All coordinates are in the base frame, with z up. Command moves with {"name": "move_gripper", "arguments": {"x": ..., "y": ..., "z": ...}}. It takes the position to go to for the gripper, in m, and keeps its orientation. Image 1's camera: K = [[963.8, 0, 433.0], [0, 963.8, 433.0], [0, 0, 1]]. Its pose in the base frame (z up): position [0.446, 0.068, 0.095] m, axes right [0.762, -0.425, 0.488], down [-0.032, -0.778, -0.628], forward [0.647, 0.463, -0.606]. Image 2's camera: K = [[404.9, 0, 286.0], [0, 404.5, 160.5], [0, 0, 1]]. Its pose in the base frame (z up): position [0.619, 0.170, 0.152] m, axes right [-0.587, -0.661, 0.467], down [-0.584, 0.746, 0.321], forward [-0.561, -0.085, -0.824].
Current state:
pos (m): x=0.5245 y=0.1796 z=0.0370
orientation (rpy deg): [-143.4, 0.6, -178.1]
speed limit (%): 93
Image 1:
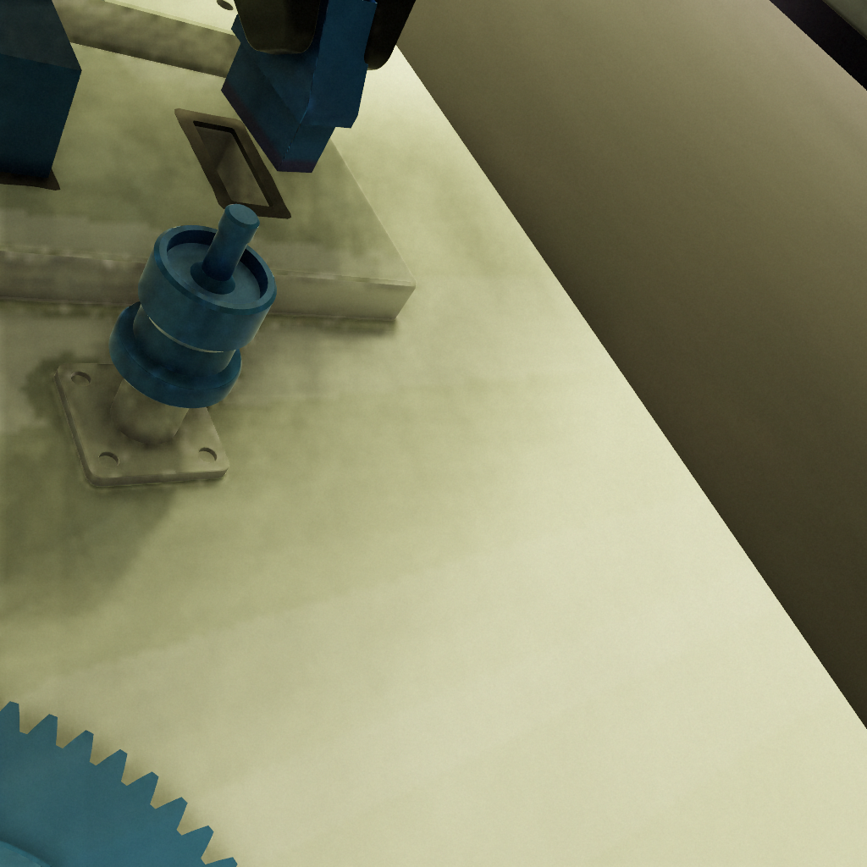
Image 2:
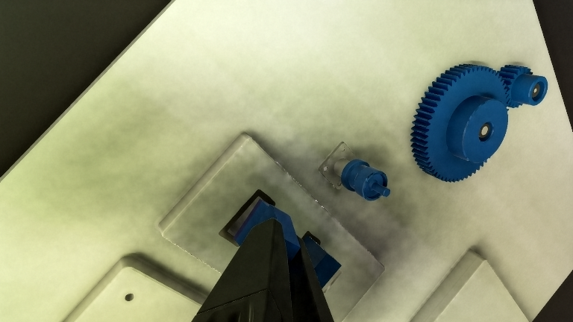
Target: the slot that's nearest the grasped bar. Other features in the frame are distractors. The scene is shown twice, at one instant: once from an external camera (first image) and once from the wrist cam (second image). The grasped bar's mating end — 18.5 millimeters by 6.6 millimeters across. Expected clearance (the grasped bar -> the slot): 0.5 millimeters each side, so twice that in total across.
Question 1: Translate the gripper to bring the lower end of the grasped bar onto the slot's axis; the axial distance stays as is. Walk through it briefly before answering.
Now at x=0.5245 y=0.1796 z=0.0370
Move by x=-0.0025 y=0.0007 z=0.0000
x: 0.5245 - 0.0025 = 0.5220
y: 0.1796 + 0.0007 = 0.1803
z: 0.0370 + 0.0000 = 0.0370
Answer: {"name": "move_gripper", "arguments": {"x": 0.5220, "y": 0.1803, "z": 0.0370}}
